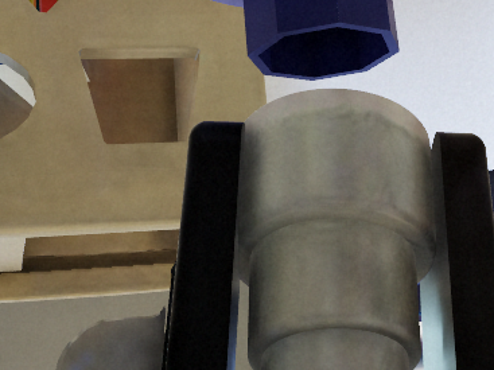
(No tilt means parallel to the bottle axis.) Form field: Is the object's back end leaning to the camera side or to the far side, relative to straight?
The back end leans 21° to the camera side.

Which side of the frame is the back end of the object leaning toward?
Left

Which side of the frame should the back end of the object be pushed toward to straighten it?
Right

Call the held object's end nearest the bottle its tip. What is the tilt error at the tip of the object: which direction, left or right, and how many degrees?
Right, 5°
